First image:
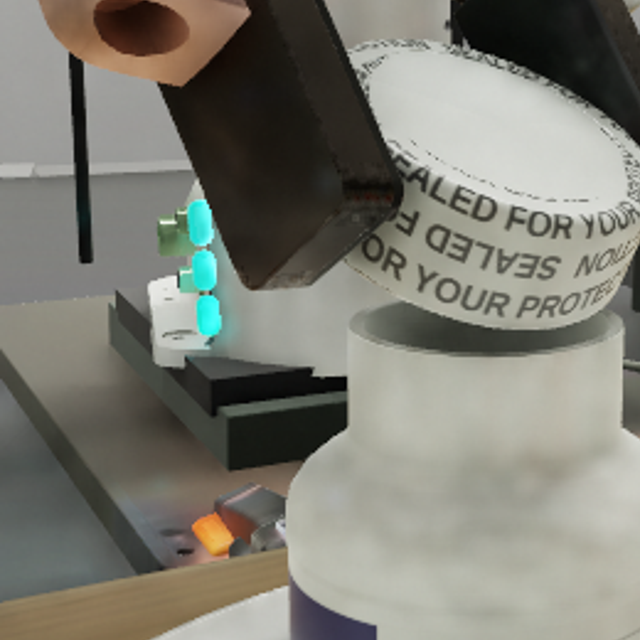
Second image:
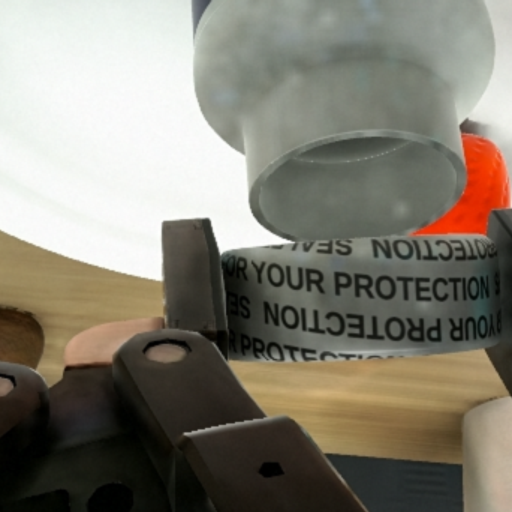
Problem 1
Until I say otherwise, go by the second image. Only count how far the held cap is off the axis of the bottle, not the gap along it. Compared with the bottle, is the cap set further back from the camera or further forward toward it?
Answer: Further forward

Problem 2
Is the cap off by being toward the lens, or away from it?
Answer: Toward the lens, 4 mm.

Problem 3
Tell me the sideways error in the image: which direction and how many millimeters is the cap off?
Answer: Left, 2 mm

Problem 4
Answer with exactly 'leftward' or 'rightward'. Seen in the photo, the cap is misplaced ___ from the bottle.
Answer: leftward

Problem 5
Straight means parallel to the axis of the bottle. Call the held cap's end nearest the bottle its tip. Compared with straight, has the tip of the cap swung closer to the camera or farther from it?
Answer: closer

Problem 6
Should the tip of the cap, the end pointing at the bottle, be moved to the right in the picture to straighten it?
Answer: No

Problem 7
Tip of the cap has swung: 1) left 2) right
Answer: 2

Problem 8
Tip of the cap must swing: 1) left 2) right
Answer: 1
